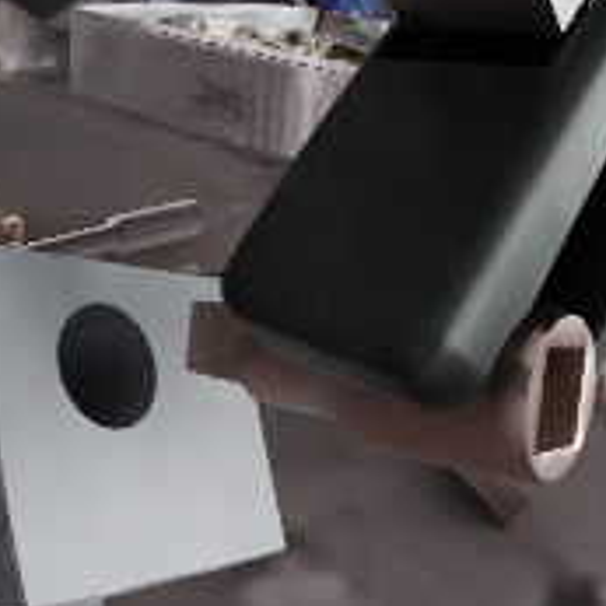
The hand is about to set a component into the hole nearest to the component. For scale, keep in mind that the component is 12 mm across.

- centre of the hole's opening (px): [109, 365]
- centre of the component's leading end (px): [212, 336]
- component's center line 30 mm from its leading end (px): [509, 390]
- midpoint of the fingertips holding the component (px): [378, 397]
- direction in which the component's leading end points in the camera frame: [-0.86, -0.09, 0.50]
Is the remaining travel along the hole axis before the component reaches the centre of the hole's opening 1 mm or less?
no
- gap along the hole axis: 1.49 cm
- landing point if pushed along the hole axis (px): [111, 373]
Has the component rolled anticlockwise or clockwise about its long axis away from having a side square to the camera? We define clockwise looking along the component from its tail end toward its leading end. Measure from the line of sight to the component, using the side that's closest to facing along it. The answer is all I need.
anticlockwise
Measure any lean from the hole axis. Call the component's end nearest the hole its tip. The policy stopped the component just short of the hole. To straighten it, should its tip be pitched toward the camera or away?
Its tip should be pitched toward the camera.
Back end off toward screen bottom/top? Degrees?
Toward screen bottom, 20°
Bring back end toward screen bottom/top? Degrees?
Toward screen top, 20°
